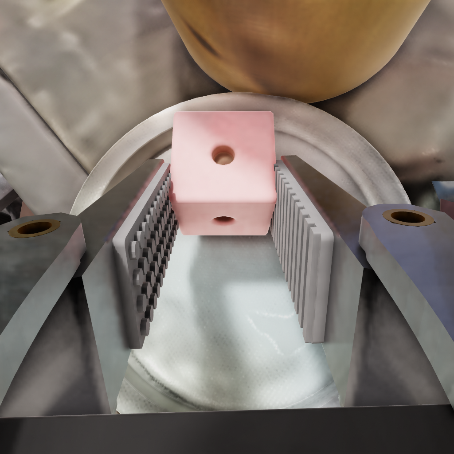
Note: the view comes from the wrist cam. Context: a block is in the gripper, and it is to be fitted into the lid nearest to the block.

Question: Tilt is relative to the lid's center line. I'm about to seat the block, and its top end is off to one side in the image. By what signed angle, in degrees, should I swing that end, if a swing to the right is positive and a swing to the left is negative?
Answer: -5°
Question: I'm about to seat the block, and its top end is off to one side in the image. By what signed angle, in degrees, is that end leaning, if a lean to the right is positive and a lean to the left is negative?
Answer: 5°
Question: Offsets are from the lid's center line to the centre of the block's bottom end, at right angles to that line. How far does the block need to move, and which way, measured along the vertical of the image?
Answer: 20 mm toward the bottom
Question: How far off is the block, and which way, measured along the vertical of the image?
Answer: 20 mm toward the top
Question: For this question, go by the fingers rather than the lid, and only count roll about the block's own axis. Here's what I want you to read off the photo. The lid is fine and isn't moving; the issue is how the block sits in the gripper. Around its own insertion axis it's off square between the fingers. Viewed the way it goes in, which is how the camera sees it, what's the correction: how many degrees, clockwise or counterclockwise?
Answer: 2 degrees counterclockwise
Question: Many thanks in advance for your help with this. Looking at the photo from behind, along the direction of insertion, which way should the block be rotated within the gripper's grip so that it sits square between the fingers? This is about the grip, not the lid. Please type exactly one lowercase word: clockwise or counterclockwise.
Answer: counterclockwise
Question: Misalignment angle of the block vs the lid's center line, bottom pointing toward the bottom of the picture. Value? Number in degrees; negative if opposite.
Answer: 8
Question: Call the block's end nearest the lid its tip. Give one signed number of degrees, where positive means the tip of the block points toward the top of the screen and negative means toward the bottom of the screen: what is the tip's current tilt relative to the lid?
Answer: -8
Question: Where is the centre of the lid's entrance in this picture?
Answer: [233, 255]
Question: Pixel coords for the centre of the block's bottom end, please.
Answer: [224, 197]
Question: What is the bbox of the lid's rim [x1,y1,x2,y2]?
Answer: [82, 113, 396, 427]
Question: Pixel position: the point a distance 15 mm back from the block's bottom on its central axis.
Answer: [223, 177]
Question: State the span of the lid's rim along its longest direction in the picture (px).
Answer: 315 px
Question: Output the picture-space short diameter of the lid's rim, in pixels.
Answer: 311 px
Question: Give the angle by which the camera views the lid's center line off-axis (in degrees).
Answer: 8°
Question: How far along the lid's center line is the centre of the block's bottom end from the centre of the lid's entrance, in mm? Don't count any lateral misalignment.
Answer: Hard to tell from nearly end-on: roughly 2 to 16 mm. A look from the side would settle it.
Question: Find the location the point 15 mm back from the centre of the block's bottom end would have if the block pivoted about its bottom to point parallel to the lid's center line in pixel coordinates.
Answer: [220, 183]
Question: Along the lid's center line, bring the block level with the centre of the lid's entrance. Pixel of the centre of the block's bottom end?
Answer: [225, 201]
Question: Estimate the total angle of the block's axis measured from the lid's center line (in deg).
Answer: 9°
